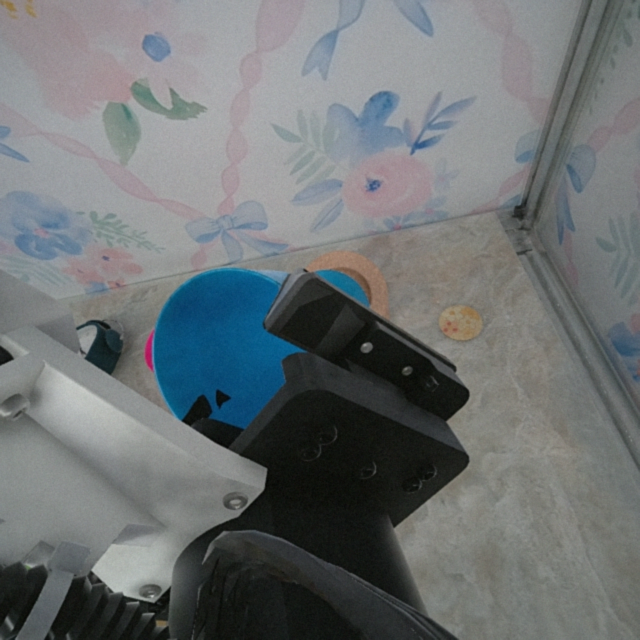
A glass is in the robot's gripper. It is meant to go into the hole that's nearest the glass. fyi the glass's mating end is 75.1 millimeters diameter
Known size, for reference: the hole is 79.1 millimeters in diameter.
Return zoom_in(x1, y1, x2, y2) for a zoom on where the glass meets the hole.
zoom_in(180, 190, 390, 400)
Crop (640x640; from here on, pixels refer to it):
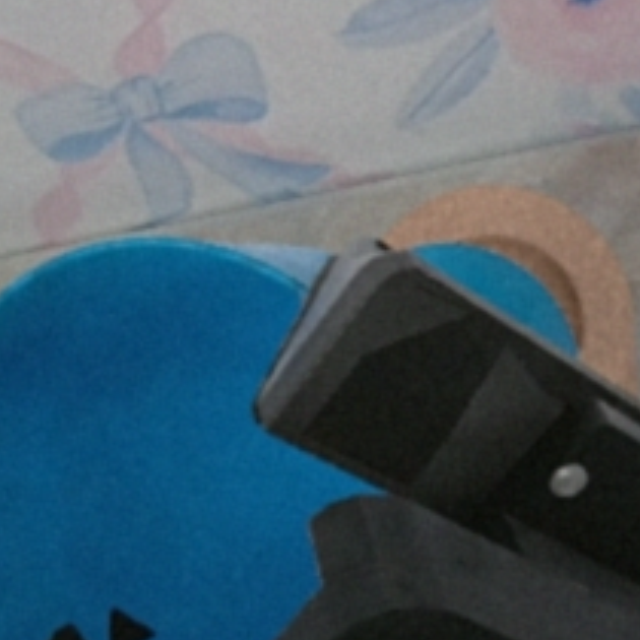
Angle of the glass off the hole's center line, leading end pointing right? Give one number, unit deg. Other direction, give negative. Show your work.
Leading end at (448, 376)
50 mm back along its center line: (397, 403)
If it were straight, that would be at (417, 391)
The difference has a component of 20.6 px left
At about 4.1 px/mm, that's 20.6 / 4.1 = 5.0 mm
Its back end leans asin(5.0 / 50) = 6° that way, so its leading end points right
Answer: 6
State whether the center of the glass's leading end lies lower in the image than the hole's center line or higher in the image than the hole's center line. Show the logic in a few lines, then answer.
Leading end at (448, 376), hole at (490, 327)
Gap along the axis ≈ 162.3 mm
Pushed straight in, it lands at (504, 350)
Its miss has a component of 22.3 px down in the image
Scale that way ≈ 2.34 px/mm
Offset = 22.3 / 2.34 = 9.5 mm
Answer: lower
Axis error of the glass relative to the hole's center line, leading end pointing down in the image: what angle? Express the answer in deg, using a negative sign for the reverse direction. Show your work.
Leading end at (448, 376)
50 mm back along its center line: (397, 403)
If it were straight, that would be at (417, 391)
The difference has a component of 12.4 px down in the image
At about 4.15 px/mm, that's 12.4 / 4.15 = 3.0 mm
Its back end leans asin(3.0 / 50) = 3° that way, so its leading end points up in the image
Answer: -3
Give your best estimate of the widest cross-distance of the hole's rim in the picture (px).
185
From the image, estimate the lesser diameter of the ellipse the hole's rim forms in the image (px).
183
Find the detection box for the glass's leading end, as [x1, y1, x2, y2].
[324, 243, 580, 505]
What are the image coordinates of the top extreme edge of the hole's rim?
(491, 234)
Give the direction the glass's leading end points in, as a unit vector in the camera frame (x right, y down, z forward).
[0.27, -0.14, 0.95]
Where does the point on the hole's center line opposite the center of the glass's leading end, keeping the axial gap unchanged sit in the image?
(427, 342)
